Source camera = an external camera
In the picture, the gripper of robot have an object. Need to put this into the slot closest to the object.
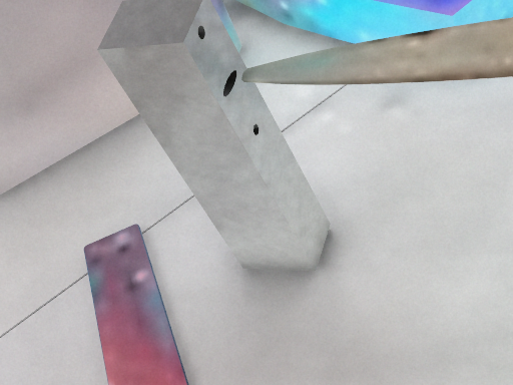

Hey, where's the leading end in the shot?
x=243, y=75
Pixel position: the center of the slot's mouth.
x=230, y=83
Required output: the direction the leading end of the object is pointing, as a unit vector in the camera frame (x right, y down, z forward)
[-0.92, 0.05, 0.38]
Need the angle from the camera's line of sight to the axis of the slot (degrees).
61 deg
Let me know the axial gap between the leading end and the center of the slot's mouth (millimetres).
5.3 mm
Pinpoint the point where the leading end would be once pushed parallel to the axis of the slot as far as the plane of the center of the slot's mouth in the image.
x=229, y=76
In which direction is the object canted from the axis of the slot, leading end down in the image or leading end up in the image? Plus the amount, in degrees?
down, 2 deg
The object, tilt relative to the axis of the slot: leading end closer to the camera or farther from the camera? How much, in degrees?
closer, 6 deg
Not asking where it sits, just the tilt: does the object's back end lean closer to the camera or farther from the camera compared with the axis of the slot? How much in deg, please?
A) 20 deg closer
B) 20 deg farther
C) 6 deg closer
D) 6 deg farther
D
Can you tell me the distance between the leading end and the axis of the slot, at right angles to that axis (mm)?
2.4 mm
